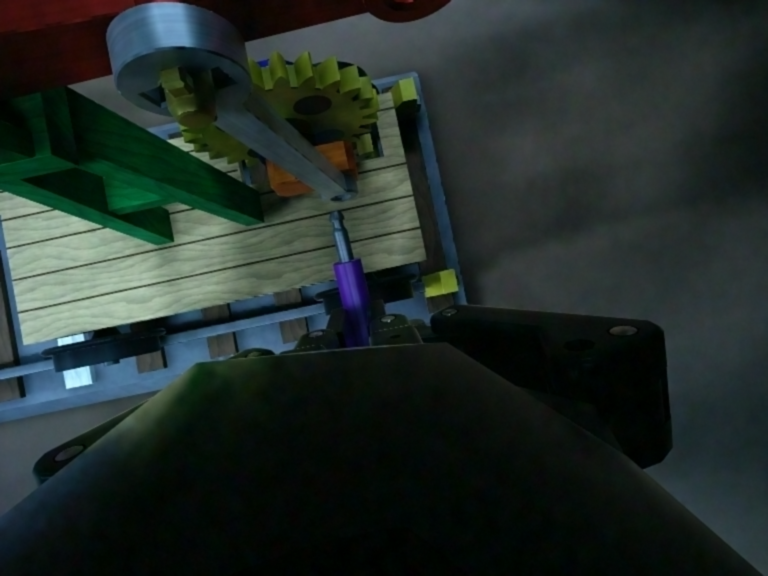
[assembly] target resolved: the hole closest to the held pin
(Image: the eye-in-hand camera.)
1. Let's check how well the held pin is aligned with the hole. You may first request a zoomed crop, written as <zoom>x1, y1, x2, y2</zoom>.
<zoom>280, 180, 410, 310</zoom>
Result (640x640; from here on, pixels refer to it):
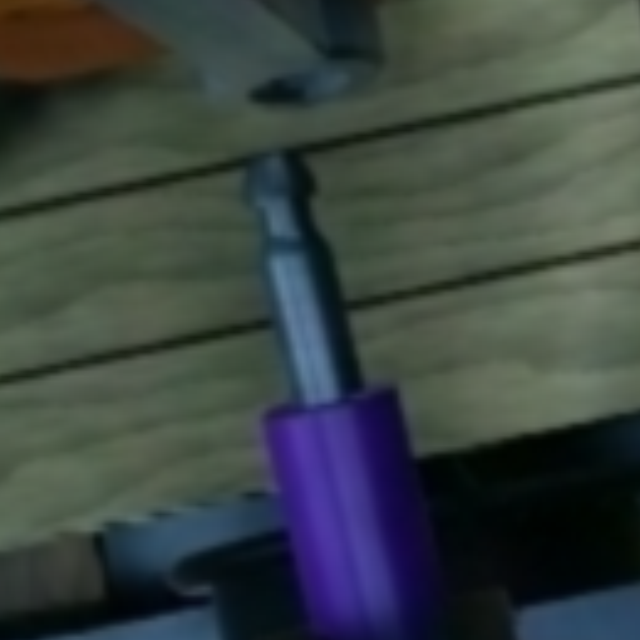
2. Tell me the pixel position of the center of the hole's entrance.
x=298, y=86
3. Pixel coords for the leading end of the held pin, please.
x=271, y=155
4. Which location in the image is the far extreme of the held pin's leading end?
x=271, y=155
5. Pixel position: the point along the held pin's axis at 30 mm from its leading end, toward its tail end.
x=358, y=520
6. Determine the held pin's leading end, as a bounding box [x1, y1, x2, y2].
[238, 148, 303, 162]
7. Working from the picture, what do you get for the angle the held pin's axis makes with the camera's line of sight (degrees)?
89°
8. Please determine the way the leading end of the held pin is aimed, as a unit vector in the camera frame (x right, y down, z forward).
[-0.22, -0.96, -0.19]
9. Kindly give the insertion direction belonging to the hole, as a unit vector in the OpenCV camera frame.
[-0.21, -0.98, 0.02]
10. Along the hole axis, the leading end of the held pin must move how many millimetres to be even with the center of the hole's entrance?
6 mm
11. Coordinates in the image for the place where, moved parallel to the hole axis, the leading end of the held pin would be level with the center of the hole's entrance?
x=256, y=85
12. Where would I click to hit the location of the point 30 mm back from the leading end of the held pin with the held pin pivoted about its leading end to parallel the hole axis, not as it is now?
x=349, y=527
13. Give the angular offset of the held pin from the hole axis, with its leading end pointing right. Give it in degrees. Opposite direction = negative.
-1
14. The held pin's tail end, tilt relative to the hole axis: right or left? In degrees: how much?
Right, 1°
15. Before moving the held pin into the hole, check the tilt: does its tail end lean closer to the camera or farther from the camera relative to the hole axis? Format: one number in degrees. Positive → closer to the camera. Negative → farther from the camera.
-12
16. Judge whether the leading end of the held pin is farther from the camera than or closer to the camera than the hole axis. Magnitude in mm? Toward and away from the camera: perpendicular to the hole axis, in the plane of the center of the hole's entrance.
Closer, 3 mm
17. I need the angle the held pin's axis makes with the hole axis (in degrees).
12°
